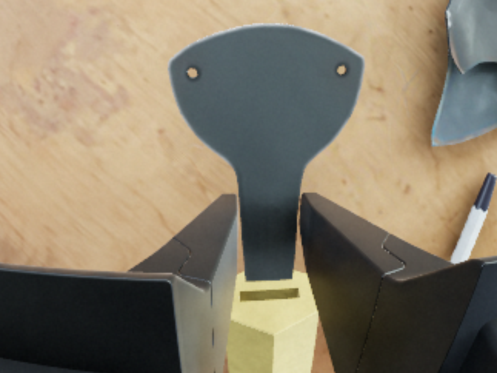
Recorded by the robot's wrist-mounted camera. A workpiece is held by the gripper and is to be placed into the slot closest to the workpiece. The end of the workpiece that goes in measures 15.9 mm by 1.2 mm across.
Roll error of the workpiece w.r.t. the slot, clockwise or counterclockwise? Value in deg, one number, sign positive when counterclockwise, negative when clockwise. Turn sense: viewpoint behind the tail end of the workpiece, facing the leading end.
-1
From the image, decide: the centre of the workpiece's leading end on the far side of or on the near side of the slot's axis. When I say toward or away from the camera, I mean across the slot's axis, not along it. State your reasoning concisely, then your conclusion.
Leading end at (268, 279), slot at (269, 294)
Gap along the axis ≈ 11.0 mm
Pushed straight in, it lands at (268, 304)
Its miss has a component of 10.1 px to the near side
Scale that way ≈ 2.16 px/mm
Offset = 10.1 / 2.16 = 4.7 mm
=> near side
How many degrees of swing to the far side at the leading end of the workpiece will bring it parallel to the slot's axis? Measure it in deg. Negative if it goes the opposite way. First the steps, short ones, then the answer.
If it were straight, the workpiece would be seen about 48° from end-on
It's seen about 52° from end-on
Its tail end leans 52 - 48 = 4° to the far side, so its leading end points to the near side
=> 4
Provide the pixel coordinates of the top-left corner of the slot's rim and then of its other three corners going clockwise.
(239, 291), (298, 287), (300, 297), (239, 301)
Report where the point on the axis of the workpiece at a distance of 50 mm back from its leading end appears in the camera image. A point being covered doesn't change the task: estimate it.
(267, 117)
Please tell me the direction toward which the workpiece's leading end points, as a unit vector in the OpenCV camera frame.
[0.05, 0.94, 0.35]
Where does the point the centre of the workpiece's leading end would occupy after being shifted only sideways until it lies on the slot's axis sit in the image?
(269, 269)
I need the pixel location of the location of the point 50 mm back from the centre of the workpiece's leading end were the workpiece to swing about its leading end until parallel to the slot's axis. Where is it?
(267, 122)
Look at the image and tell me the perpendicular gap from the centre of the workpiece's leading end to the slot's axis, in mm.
4.7 mm
